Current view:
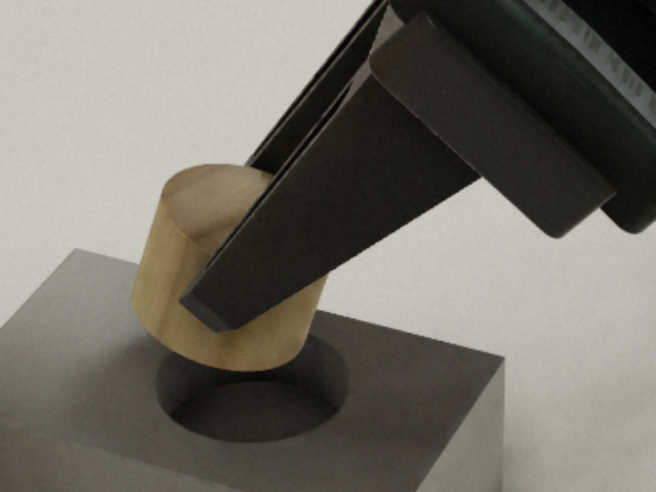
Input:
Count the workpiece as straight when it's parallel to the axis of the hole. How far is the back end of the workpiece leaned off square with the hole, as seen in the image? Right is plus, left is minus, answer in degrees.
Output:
17.3°
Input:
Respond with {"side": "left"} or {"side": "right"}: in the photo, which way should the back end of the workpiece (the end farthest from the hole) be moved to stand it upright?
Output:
{"side": "left"}
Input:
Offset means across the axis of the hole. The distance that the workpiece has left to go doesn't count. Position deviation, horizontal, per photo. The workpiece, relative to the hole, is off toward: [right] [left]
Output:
Left
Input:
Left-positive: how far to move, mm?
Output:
-5.5 mm
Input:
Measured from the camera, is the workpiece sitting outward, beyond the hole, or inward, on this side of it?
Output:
Outward
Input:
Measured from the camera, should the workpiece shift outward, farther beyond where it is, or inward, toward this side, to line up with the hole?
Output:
Inward
